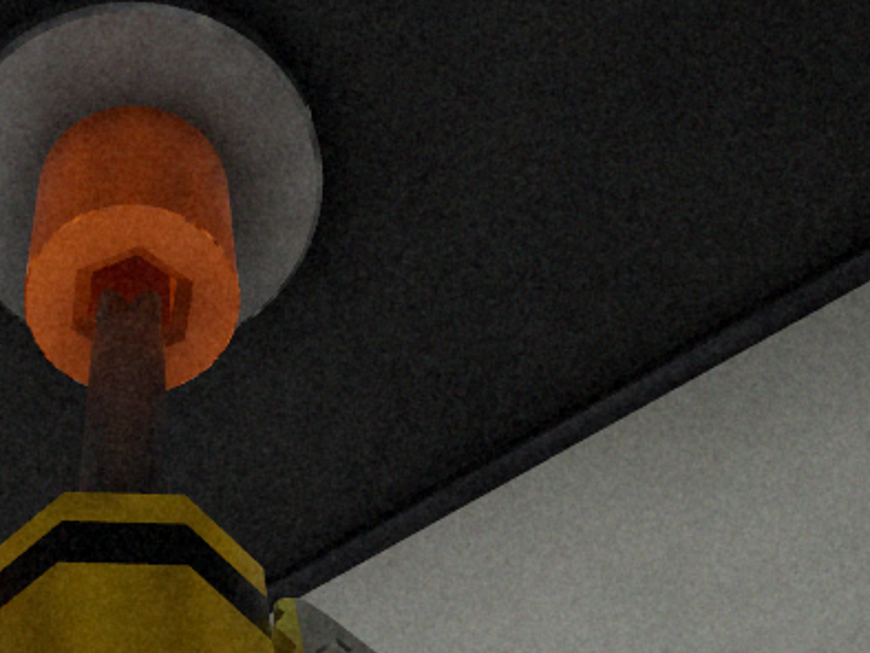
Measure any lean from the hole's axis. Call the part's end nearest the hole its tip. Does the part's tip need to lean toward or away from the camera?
It needs to lean toward the camera.
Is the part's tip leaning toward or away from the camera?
It's leaning away from the camera.
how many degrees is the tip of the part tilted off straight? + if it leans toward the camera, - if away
-7°
